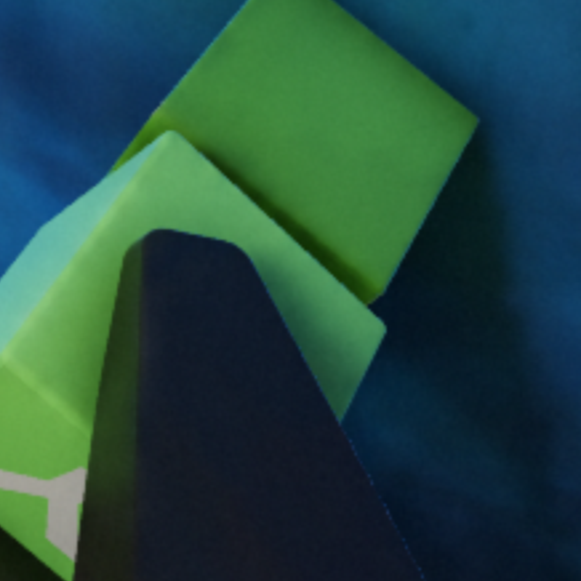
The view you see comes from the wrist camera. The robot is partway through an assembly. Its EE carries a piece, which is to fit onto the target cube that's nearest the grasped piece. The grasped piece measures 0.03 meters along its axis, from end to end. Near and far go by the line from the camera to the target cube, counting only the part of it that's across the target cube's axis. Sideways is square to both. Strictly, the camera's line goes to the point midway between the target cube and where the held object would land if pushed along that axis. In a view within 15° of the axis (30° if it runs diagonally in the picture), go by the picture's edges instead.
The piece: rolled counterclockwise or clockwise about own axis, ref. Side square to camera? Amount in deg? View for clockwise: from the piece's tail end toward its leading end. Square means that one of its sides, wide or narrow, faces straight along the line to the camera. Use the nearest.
clockwise, 16 degrees
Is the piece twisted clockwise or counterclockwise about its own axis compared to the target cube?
clockwise
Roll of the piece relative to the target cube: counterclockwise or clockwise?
clockwise
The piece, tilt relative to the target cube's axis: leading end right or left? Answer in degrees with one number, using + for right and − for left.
-2
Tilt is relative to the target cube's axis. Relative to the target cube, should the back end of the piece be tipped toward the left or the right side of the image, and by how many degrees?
Toward the left side, 2 degrees
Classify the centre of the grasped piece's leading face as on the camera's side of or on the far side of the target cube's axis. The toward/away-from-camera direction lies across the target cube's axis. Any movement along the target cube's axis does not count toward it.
camera's side
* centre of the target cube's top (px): x=209, y=263
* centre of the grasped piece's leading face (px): x=205, y=271
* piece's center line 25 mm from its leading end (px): x=84, y=458
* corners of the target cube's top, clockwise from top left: x=154, y=109, x=386, y=296, x=255, y=393, x=58, y=236
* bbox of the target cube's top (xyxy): [58, 109, 386, 393]
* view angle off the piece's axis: 57 degrees
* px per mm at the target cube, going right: 9.1
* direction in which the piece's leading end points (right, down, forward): [0.46, -0.63, 0.63]
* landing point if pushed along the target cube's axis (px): x=220, y=250
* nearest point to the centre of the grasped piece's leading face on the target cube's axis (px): x=194, y=284
